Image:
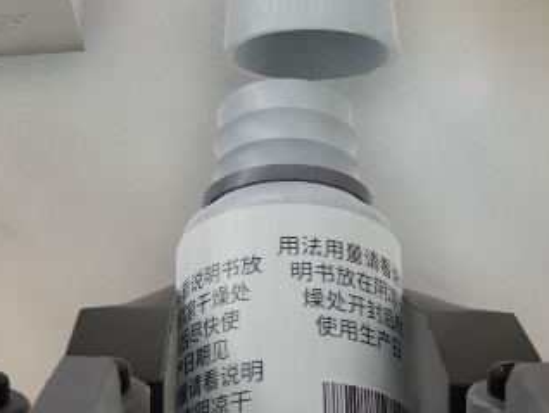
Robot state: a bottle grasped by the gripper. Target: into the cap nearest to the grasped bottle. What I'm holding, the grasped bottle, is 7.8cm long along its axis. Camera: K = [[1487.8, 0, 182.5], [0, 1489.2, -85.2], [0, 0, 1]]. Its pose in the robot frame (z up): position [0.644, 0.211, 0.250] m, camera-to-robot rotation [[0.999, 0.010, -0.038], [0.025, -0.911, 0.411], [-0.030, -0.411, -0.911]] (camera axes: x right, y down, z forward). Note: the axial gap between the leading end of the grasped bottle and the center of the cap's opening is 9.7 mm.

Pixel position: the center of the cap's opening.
(310,56)

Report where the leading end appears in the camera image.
(284,114)

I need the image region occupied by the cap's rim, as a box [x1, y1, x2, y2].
[232, 29, 390, 80]

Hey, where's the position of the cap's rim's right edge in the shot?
(390,55)

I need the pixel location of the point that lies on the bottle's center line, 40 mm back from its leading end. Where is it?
(290,357)

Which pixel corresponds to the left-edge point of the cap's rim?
(231,56)

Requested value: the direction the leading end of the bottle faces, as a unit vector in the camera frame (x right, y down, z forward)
[0.02, -0.79, 0.62]

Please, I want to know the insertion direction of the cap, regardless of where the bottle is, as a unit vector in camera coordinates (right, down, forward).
[0.02, -0.91, 0.41]

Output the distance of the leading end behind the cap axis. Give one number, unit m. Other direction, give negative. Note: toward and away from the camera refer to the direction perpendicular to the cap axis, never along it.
0.0000

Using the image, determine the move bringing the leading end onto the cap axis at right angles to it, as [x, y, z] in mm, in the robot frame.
[4.4, 0.0, 0.2]

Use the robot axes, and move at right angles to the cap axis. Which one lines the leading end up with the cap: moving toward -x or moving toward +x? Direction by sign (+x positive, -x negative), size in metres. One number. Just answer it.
0.0044

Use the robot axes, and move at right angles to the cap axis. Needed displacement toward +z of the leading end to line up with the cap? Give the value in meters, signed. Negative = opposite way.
0.0002

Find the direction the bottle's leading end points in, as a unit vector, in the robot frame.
[-0.01, 0.97, -0.24]

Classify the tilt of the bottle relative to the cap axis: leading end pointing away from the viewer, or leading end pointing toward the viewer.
away

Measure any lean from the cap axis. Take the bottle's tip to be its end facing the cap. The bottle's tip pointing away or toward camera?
away

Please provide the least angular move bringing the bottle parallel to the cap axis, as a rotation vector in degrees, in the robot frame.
[14, 0, 0]
